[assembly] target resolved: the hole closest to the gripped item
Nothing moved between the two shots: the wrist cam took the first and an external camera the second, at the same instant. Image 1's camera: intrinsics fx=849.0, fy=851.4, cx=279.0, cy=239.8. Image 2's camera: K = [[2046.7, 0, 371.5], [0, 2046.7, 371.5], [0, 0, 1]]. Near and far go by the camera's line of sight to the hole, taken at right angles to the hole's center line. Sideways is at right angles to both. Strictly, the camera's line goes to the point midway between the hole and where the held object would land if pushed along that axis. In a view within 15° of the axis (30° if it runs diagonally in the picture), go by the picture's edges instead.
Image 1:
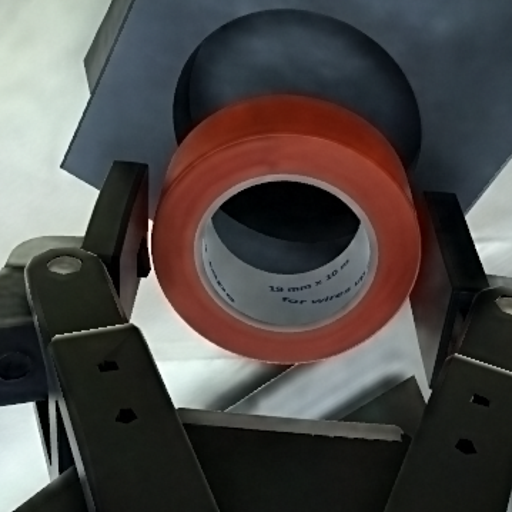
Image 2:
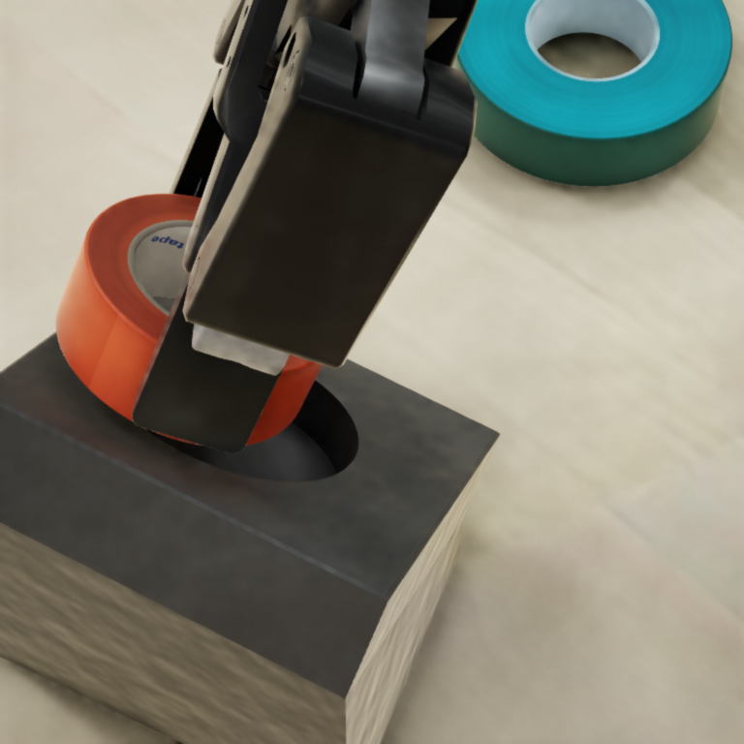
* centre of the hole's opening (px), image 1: (293, 133)
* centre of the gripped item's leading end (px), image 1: (285, 208)
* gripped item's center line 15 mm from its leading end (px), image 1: (285, 243)
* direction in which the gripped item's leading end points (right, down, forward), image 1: [0.01, -0.50, 0.87]
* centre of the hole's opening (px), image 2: (235, 403)
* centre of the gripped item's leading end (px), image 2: (183, 353)
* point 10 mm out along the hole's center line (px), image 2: (251, 362)
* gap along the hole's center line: 8.5 mm
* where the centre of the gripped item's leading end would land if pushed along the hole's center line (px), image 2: (170, 389)
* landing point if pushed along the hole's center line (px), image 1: (293, 190)
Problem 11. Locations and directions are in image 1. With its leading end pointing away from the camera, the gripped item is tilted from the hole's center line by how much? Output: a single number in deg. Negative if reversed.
+5
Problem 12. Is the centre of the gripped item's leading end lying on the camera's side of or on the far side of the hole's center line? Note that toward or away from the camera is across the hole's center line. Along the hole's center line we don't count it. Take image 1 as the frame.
far side
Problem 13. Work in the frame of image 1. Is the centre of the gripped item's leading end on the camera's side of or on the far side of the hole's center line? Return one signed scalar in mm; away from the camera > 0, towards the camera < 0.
+12.8
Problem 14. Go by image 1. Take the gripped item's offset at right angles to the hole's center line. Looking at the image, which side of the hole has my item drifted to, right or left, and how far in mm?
Right, 5.2 mm
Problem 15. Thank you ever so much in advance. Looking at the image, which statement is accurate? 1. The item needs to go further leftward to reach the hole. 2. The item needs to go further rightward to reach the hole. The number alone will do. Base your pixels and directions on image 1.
1
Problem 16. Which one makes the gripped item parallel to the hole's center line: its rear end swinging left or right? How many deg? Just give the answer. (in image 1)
left, 10 degrees
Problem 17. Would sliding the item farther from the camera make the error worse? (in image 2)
No
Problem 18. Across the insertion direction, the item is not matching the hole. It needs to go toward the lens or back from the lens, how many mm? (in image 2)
Back from the lens, 3.7 mm.
